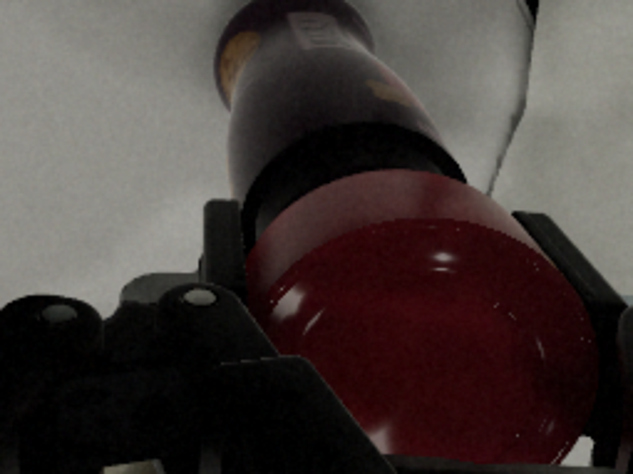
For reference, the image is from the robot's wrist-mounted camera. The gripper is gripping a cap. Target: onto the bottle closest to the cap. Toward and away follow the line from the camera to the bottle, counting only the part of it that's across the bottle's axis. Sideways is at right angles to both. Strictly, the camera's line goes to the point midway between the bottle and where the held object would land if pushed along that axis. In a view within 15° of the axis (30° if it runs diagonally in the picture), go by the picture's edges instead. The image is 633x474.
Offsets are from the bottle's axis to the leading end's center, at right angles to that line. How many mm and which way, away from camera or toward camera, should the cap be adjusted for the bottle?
12 mm away from the camera.
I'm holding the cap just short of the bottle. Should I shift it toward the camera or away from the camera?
I should shift it away from the camera.
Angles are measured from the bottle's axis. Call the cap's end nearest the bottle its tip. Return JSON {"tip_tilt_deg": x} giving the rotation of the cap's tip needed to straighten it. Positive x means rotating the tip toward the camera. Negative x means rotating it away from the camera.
{"tip_tilt_deg": 10}
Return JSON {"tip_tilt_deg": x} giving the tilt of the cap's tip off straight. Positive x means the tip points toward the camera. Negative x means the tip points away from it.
{"tip_tilt_deg": -10}
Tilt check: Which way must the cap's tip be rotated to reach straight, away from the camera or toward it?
The tip must be rotated 10° toward the camera.
